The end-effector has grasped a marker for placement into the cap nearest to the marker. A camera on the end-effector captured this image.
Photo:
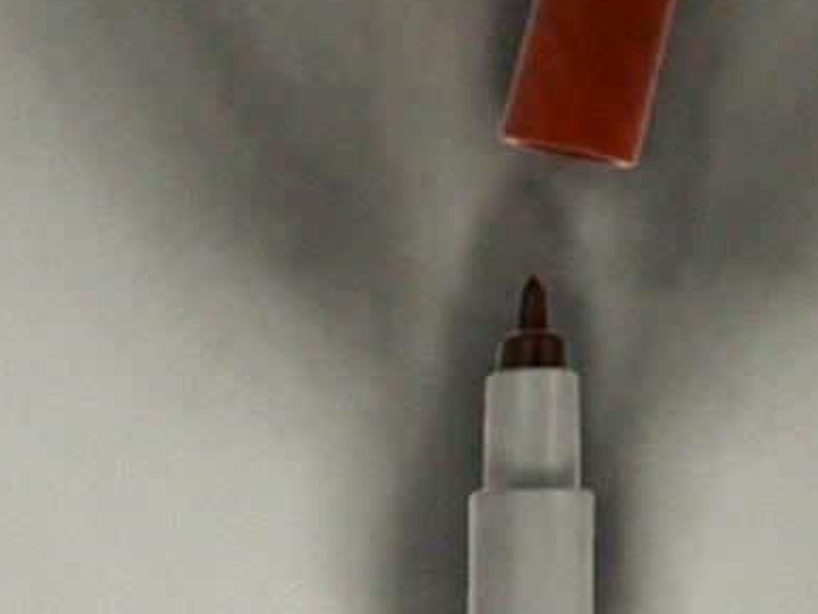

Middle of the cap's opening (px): (566, 152)
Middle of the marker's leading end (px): (533, 272)
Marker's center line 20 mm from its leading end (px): (531, 442)
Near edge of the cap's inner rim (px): (567, 149)
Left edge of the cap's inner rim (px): (516, 142)
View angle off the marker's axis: 75 degrees
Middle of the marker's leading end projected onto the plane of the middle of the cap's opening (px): (563, 150)
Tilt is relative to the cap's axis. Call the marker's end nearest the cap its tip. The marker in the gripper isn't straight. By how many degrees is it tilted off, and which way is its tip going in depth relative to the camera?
16°, tip away from the camera
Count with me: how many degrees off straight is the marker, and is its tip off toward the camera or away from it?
16 degrees, away from the camera.
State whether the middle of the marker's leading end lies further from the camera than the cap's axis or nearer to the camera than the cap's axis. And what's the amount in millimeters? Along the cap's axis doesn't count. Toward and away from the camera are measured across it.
Can't tell exactly from this view: probably between 15.0 mm nearer and 0.0 mm. I'd look again from closer, or from another side.
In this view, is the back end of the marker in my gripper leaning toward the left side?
No
